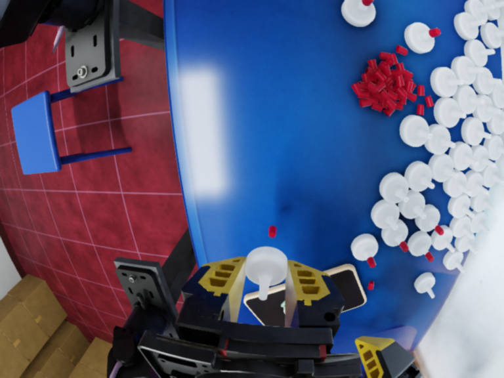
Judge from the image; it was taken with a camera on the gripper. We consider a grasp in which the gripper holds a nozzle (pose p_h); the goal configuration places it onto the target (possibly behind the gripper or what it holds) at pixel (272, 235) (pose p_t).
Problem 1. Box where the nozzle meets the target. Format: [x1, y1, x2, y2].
[210, 210, 310, 310]
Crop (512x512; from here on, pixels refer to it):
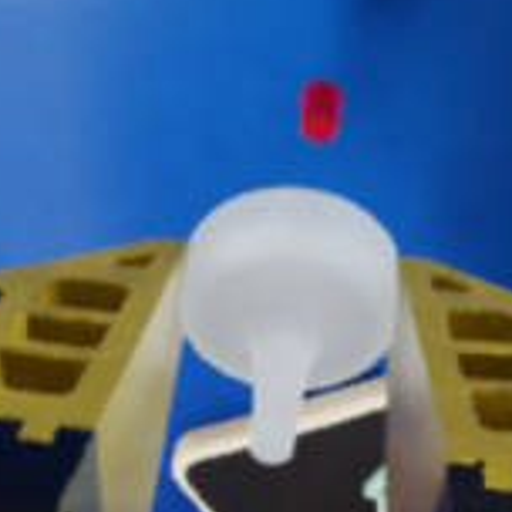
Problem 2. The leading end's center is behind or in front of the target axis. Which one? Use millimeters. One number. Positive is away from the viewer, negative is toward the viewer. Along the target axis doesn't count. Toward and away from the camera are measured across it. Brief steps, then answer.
Leading end at (292, 269), target at (319, 129)
Gap along the axis ≈ 46.7 mm
Pushed straight on, it lands at (310, 108)
Its miss has a component of 19.8 px toward the viewer
Scale that way ≈ 4.62 px/mm
Offset = 19.8 / 4.62 = 4.3 mm
=> -4.3
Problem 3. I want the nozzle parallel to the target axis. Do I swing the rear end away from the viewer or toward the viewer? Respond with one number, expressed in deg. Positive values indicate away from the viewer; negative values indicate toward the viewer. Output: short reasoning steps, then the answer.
If it were straight, the nozzle would be seen about 39° from end-on
It's seen about 43° from end-on
Its rear end leans 43 - 39 = 4° away from the viewer, so its leading end points toward the viewer
=> -4
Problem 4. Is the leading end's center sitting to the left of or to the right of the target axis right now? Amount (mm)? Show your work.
Leading end at (292, 269), target at (319, 129)
Gap along the axis ≈ 46.7 mm
Pushed straight on, it lands at (310, 108)
Its miss has a component of 10.9 px to the left
Scale that way ≈ 5.47 px/mm
Offset = 10.9 / 5.47 = 2.0 mm
=> 2.0 mm left
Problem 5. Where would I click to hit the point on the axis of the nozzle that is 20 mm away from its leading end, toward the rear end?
(281, 365)
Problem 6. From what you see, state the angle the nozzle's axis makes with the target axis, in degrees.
4
